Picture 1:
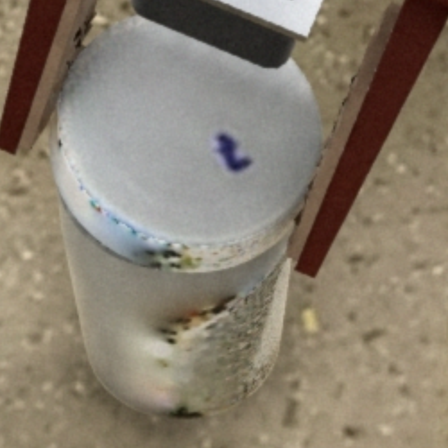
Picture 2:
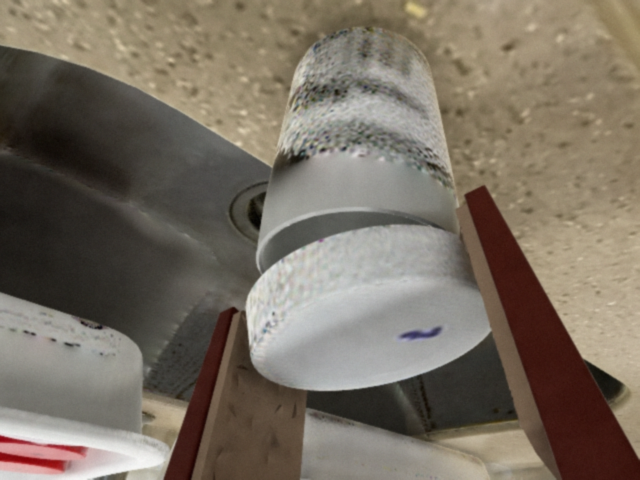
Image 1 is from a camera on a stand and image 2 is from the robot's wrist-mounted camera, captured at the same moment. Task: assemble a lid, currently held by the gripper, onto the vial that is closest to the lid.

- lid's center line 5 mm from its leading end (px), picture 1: [186, 138]
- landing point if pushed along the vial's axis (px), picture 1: [182, 171]
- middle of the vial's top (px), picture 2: [358, 270]
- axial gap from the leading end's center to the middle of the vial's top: 5.4 mm
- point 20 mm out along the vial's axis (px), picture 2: [356, 375]
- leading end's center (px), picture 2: [364, 296]
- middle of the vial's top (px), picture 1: [177, 168]
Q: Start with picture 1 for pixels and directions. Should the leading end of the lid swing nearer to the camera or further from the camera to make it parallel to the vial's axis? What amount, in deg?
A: nearer, 8°
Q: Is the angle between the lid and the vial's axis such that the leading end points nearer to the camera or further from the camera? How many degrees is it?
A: further, 8°
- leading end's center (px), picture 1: [181, 152]
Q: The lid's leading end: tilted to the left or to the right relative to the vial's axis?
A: left
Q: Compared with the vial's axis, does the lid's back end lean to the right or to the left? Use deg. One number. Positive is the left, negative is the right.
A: -9
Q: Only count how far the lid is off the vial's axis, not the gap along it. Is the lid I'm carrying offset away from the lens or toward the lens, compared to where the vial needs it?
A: It's offset toward the lens.
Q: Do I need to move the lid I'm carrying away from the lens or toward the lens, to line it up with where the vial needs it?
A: I need to move it away from the lens.
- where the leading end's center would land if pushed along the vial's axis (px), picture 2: [364, 269]
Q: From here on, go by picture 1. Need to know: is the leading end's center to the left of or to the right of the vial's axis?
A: right
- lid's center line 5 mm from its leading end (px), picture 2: [370, 320]
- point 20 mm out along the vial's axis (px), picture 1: [174, 95]
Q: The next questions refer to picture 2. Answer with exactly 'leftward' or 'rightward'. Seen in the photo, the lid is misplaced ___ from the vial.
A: rightward
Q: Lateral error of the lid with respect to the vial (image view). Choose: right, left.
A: Right
